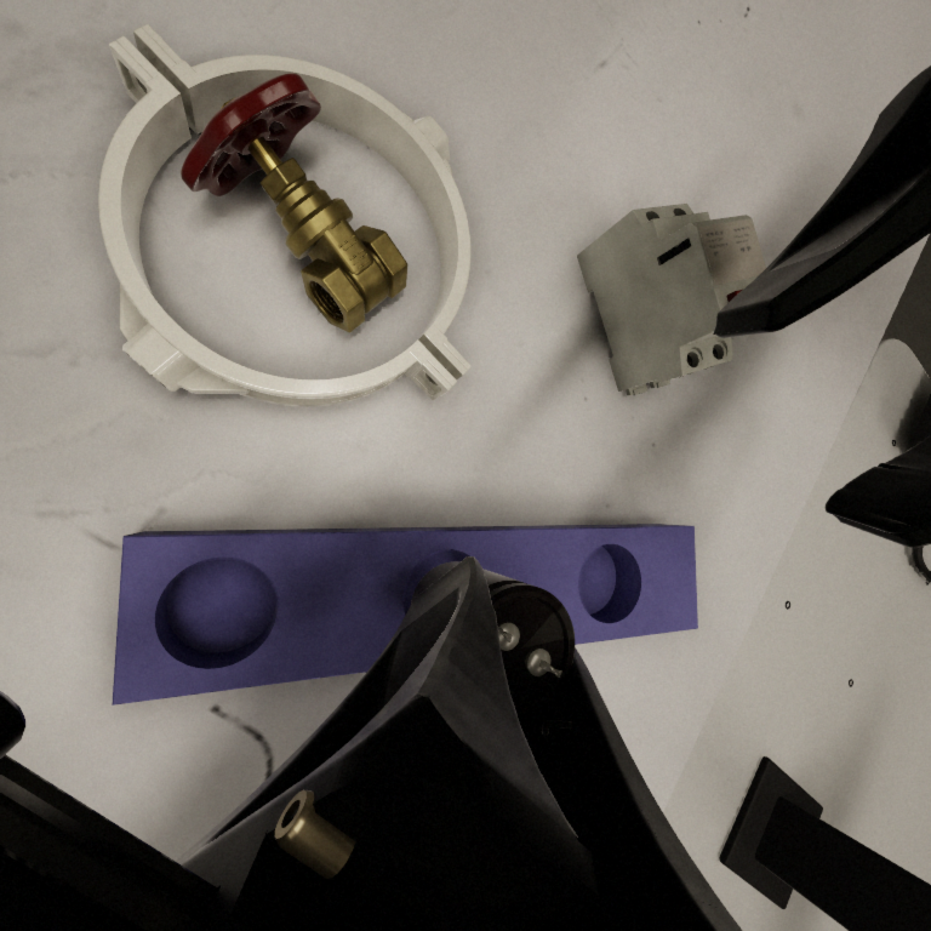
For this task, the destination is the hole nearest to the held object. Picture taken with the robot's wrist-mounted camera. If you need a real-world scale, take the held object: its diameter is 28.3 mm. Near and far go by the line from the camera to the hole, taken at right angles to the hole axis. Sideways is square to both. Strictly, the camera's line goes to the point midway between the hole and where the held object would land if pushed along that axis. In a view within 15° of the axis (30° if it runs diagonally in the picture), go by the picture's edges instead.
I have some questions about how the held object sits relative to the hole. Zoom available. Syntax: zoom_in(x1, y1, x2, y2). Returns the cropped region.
zoom_in(340, 470, 590, 720)
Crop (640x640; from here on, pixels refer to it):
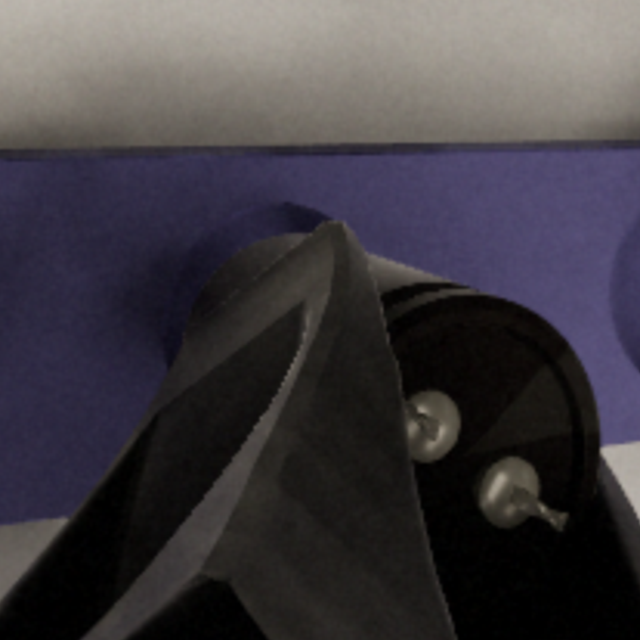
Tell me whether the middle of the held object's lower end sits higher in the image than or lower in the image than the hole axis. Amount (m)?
0.0021 m lower
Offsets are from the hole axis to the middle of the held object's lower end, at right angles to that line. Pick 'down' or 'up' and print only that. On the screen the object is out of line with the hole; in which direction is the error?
down
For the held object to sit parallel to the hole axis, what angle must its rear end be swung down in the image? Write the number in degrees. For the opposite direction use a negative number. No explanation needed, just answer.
-0.9
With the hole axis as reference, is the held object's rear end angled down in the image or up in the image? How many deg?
0.9° down
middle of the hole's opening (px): [274, 320]
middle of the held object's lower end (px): [287, 346]
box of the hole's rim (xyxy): [162, 202, 379, 440]
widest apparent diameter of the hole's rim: 241 px
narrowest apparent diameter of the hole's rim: 213 px
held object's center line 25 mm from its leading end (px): [364, 393]
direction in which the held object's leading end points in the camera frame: [-0.36, 0.08, 0.93]
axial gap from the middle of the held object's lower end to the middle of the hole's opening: 0.0151 m
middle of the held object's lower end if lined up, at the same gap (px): [315, 341]
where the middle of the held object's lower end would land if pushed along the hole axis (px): [248, 324]
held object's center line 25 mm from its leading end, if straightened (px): [369, 392]
